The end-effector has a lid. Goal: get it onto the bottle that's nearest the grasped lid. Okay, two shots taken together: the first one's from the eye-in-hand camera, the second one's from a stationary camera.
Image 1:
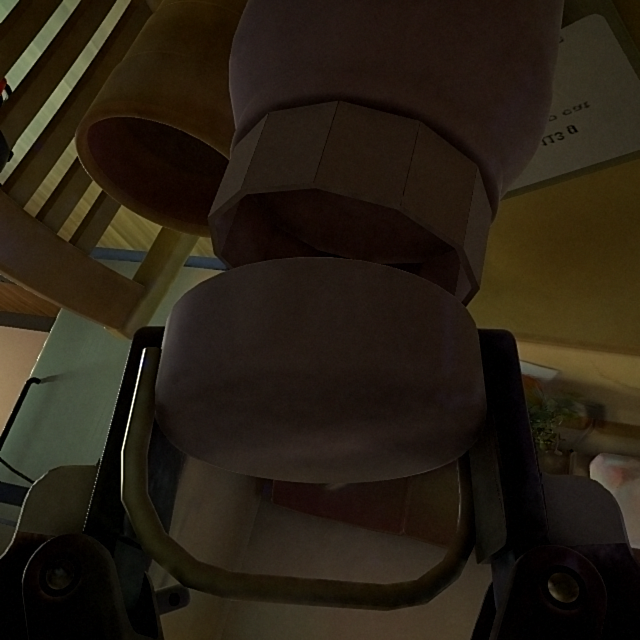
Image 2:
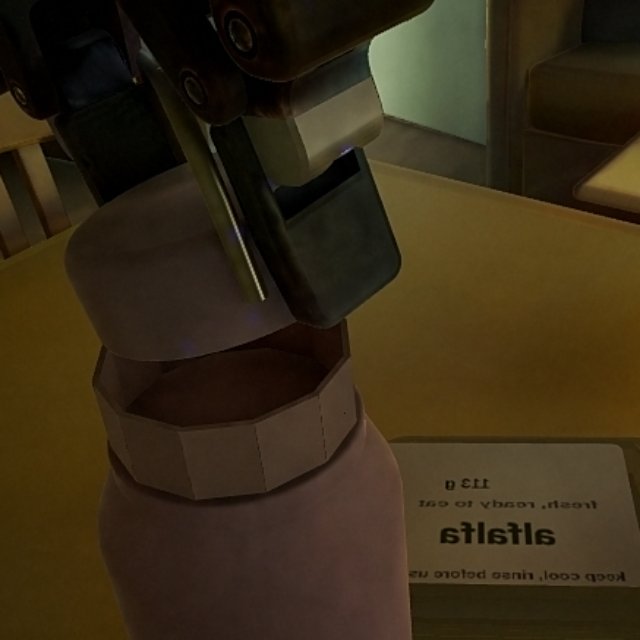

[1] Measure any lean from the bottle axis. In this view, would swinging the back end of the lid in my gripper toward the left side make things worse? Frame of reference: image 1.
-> No

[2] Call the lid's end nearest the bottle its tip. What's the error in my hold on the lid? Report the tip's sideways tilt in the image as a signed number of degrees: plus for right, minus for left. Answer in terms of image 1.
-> -11.6°

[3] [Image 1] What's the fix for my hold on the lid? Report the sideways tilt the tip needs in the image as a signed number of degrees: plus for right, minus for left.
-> 11.6°

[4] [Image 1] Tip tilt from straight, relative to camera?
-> 8.4° away from the camera.

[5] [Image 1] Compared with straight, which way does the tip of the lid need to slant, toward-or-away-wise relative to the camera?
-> Toward the camera

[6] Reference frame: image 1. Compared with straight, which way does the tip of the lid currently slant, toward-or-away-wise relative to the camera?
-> Away from the camera

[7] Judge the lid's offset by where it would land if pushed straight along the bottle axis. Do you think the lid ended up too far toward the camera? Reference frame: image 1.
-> No

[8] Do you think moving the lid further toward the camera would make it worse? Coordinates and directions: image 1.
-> No

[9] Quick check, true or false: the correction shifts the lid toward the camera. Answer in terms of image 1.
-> True
